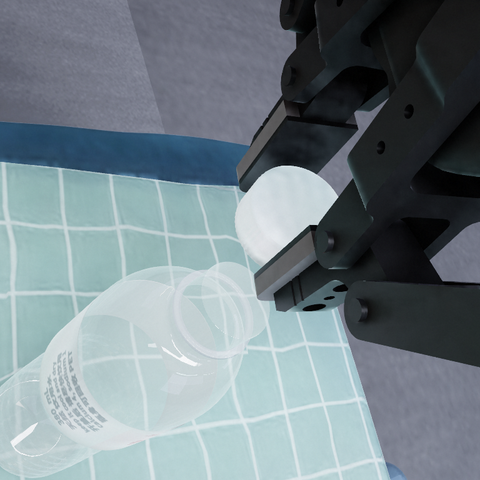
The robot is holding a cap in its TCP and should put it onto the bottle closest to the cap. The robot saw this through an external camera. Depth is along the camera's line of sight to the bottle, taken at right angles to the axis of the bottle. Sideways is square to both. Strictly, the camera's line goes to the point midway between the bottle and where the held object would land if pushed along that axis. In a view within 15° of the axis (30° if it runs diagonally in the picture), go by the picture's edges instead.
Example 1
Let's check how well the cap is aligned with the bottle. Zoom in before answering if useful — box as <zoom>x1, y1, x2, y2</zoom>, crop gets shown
<zoom>150, 160, 390, 400</zoom>
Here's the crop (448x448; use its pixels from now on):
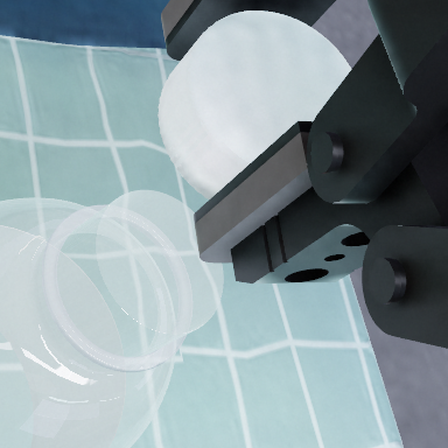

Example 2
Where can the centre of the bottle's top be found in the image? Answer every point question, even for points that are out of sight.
(162, 260)

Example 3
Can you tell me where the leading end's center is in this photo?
(244, 130)

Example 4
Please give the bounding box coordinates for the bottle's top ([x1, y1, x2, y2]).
[96, 189, 224, 334]

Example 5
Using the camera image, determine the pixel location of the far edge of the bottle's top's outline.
(208, 227)

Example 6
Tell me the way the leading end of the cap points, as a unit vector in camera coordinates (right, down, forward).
[-0.36, 0.43, 0.83]

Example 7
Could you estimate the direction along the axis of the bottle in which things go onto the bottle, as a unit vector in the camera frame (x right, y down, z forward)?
[-0.56, 0.41, 0.72]

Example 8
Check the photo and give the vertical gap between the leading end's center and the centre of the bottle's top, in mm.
22.4

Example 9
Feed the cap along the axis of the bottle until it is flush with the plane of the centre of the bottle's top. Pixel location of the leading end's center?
(168, 184)

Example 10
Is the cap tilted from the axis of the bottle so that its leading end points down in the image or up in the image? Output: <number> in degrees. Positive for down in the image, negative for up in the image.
6.5

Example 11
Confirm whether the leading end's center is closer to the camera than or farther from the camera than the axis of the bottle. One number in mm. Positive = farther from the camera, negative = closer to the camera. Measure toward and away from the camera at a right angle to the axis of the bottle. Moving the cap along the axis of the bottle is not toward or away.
10.8

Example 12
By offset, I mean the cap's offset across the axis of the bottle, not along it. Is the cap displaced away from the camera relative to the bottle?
Yes

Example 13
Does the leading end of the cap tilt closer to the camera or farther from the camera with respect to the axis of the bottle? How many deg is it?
11.4 degrees farther

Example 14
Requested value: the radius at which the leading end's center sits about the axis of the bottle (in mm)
14.9
